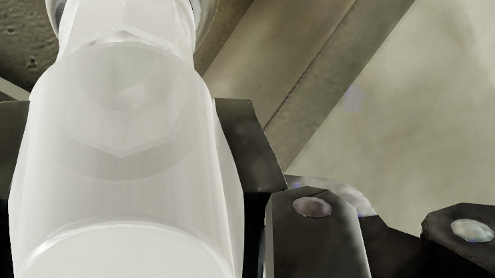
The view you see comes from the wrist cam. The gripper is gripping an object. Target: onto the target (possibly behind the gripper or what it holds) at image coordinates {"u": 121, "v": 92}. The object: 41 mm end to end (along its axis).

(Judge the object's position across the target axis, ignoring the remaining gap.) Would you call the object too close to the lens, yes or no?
No
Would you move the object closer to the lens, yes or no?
Yes
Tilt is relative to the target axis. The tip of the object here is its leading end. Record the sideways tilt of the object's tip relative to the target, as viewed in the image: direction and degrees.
Left, 4.4°
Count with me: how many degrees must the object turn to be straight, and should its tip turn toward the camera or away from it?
12.6 degrees, away from the camera.
